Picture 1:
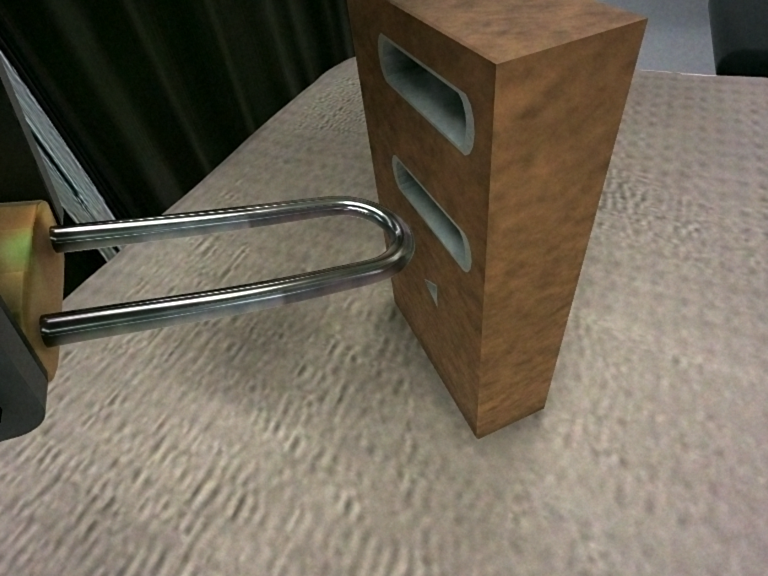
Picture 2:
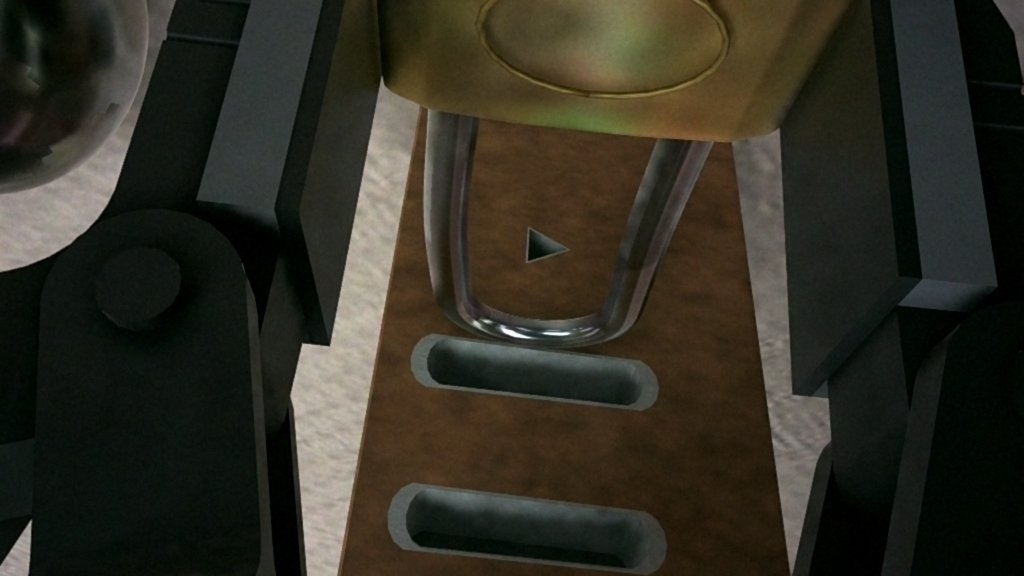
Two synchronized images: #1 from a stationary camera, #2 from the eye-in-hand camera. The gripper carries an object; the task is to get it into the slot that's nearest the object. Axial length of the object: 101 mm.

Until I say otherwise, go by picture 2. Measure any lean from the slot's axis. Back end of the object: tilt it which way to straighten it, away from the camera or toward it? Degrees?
Away from the camera, 16°

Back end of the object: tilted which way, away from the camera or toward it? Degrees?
Toward the camera, 16°

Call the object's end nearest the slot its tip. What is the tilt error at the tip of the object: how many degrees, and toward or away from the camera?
16° away from the camera

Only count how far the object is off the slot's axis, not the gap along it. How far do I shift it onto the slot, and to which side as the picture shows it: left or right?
1.8 mm to the right

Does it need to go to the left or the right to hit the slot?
right

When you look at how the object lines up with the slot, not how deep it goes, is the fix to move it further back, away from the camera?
No
